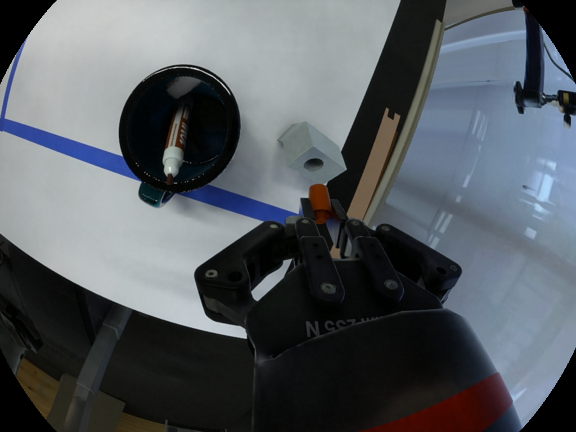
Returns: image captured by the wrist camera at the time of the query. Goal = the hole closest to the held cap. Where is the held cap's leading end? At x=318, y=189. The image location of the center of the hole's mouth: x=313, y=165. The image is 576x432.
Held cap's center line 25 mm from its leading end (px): x=320, y=217
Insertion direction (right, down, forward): [-0.11, -0.88, 0.47]
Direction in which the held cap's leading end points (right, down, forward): [0.00, -0.89, 0.45]
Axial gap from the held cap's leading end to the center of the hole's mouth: 33.2 mm
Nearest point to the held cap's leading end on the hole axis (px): x=320, y=195
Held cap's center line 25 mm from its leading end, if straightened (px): x=323, y=216
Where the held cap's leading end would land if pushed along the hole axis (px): x=311, y=158
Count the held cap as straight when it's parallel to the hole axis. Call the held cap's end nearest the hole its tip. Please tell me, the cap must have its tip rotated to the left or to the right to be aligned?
To the left.
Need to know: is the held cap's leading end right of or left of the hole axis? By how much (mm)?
Left, 0.8 mm
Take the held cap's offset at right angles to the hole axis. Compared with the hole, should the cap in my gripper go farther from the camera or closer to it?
It should go farther from the camera.
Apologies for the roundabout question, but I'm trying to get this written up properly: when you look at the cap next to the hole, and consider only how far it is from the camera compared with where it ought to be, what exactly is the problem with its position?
It's too close to the camera
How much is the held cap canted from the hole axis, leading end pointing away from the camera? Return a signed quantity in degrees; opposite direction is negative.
0
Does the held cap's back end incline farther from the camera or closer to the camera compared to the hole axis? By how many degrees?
0°
